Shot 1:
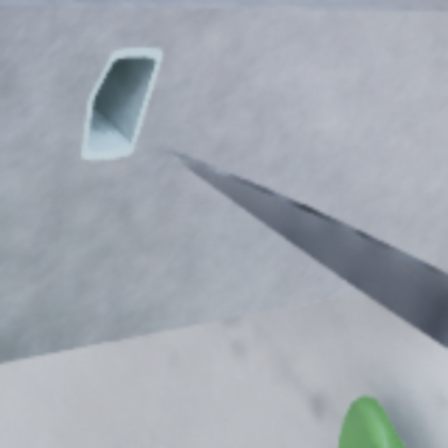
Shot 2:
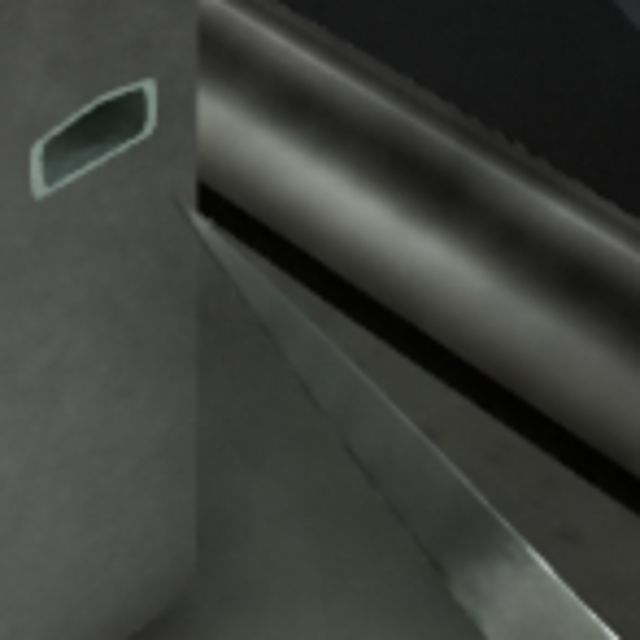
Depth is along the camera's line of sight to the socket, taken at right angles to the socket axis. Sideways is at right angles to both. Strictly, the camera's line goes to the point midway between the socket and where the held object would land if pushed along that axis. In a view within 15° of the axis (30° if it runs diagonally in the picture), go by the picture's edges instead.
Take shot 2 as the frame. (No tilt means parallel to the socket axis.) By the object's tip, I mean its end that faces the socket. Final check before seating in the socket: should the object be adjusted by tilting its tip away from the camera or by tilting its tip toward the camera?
It should be adjusted by tilting its tip 16° away from the camera.
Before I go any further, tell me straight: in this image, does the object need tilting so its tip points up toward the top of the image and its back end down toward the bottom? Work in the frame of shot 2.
No
